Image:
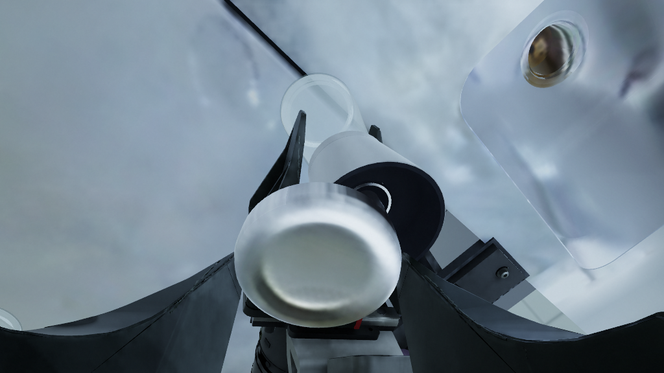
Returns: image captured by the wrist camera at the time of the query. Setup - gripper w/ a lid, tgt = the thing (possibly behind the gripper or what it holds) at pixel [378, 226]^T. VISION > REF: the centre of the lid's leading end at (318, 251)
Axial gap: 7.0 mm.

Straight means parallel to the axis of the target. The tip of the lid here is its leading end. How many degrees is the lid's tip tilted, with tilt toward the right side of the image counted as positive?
10°
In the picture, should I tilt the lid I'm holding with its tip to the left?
Yes
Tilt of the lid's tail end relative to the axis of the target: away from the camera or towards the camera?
towards
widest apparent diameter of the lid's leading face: 159 px
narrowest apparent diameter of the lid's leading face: 125 px
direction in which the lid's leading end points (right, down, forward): [0.00, -0.48, 0.88]
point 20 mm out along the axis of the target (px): (394, 255)
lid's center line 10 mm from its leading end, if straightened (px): (322, 267)
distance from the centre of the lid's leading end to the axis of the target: 27.8 mm
